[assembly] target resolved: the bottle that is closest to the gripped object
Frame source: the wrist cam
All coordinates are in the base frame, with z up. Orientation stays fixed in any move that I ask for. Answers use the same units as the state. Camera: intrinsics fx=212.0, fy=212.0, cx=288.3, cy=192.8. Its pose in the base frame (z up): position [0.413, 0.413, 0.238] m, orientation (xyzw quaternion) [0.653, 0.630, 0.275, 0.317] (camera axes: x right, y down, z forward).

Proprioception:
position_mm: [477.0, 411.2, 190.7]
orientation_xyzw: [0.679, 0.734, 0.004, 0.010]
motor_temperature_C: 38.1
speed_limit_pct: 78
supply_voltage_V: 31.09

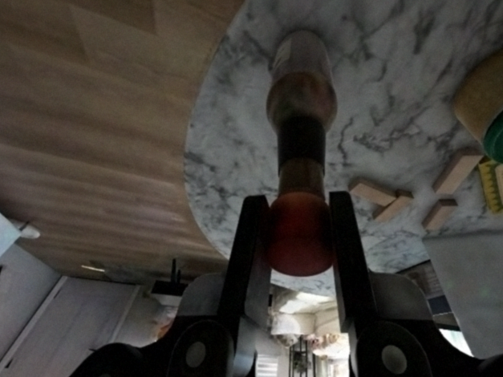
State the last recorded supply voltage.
31.09 V
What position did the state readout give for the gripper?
[477.0, 411.2, 190.7]
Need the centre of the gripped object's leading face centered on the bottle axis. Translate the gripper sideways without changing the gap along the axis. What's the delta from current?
[3.1, 0.7, 0.0]
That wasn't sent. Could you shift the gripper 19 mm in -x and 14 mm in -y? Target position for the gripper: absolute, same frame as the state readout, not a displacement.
[458.0, 397.2, 190.7]
